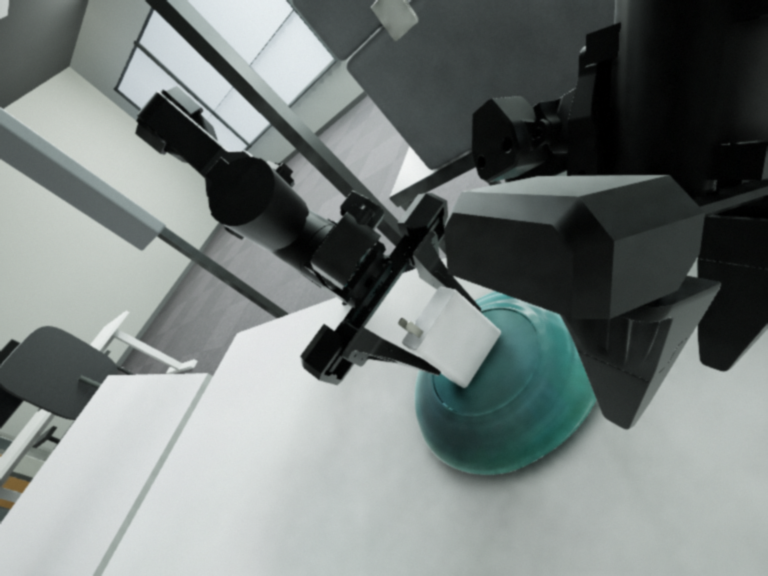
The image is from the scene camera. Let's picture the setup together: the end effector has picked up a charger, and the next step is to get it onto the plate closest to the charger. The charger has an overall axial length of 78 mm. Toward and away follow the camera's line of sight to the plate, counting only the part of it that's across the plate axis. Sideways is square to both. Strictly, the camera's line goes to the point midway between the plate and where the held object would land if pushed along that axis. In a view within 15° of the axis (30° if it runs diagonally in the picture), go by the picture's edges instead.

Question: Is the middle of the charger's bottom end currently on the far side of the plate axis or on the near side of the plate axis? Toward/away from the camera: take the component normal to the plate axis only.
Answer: far side

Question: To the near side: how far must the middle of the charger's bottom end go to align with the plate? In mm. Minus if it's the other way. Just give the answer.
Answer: +5.8

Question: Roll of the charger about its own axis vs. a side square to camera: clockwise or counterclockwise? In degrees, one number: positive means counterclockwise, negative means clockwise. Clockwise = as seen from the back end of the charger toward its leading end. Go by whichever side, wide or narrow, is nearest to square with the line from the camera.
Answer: +10.6

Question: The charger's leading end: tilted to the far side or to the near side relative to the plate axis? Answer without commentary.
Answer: near side
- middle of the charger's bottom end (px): [475, 355]
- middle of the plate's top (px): [480, 359]
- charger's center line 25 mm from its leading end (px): [456, 340]
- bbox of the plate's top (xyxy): [428, 304, 545, 423]
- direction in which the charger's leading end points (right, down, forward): [0.71, 0.58, 0.41]
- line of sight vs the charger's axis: 49.8°
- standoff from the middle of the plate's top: 1.9 mm
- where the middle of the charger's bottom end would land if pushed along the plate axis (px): [476, 356]
